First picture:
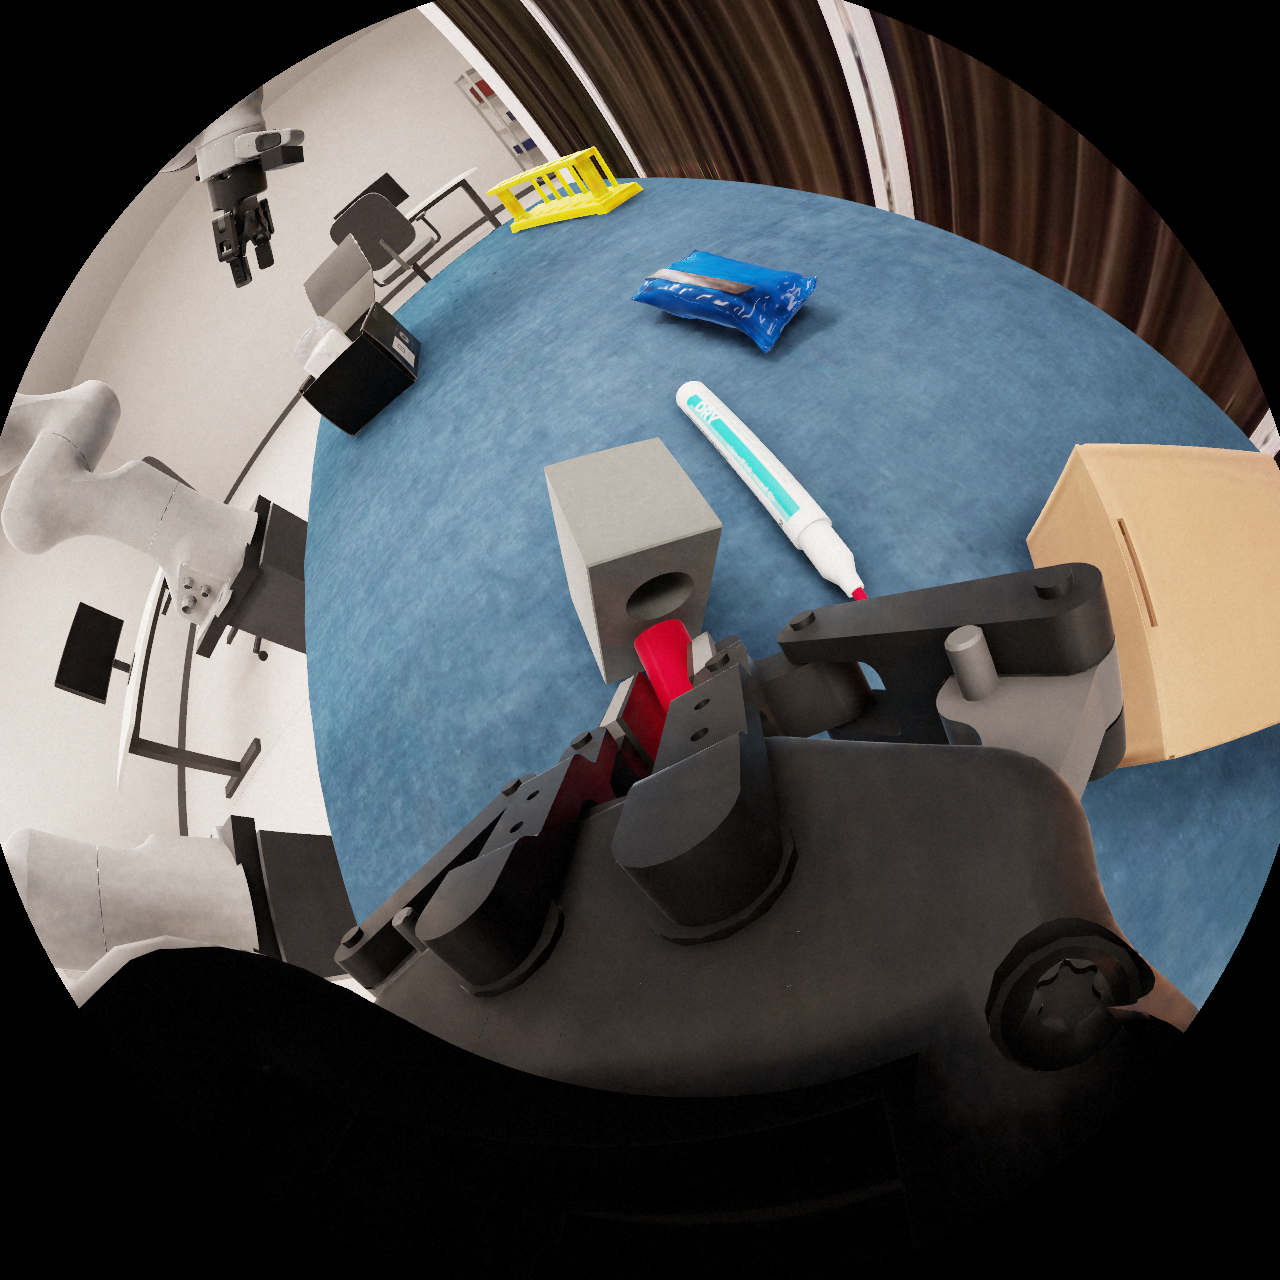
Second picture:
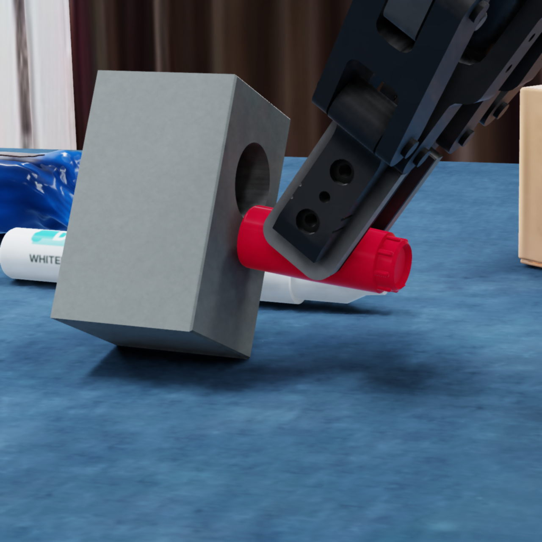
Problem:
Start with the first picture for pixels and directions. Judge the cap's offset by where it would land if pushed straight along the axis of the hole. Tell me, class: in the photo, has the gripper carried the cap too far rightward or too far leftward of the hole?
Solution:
It has carried it too far leftward.
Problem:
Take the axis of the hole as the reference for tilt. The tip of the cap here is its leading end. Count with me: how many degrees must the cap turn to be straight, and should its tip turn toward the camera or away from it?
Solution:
6 degrees, away from the camera.
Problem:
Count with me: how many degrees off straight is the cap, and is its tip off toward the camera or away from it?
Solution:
6 degrees, toward the camera.
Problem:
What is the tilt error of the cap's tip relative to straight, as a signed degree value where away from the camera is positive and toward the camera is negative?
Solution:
-6°
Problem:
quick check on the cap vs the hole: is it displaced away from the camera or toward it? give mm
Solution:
away from the camera, 14 mm
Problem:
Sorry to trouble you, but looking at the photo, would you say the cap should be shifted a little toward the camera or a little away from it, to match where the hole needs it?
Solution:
toward
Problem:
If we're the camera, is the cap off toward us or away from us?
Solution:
away from us
